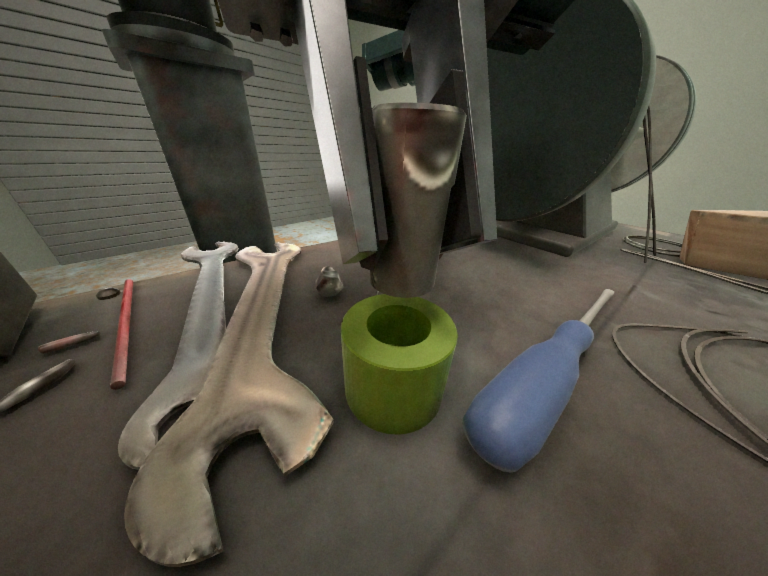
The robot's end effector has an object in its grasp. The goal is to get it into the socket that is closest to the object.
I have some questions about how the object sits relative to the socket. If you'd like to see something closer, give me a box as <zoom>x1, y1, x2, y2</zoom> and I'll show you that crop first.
<zoom>240, 40, 570, 370</zoom>
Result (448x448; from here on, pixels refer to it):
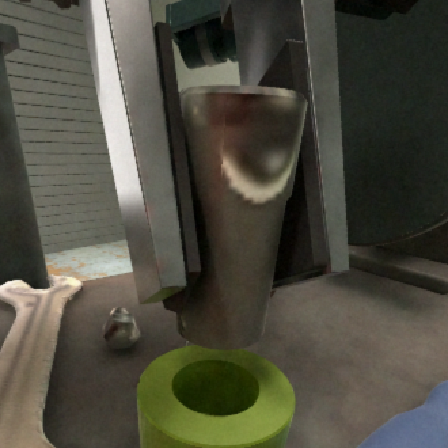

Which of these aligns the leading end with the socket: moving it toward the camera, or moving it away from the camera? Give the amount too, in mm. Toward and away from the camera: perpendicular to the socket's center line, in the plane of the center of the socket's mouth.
toward, 3.8 mm

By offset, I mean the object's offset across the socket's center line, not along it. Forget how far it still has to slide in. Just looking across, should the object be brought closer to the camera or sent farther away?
closer

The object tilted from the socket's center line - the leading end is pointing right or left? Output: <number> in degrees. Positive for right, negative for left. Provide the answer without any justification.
0

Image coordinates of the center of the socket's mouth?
(215, 384)

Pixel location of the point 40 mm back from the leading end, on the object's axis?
(237, 122)

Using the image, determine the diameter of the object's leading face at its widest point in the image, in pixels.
88 px

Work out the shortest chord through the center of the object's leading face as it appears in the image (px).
42 px

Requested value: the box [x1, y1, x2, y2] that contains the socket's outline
[171, 359, 259, 416]

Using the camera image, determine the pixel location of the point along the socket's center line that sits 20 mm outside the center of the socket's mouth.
(222, 312)

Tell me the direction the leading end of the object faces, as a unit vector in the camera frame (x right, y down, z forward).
[-0.04, 0.85, 0.52]

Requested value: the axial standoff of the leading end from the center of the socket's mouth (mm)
14.5 mm

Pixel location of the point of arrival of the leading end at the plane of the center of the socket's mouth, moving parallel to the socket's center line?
(215, 375)

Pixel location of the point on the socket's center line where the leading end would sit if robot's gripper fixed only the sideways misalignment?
(220, 334)

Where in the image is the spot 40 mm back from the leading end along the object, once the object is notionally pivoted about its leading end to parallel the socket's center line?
(237, 122)
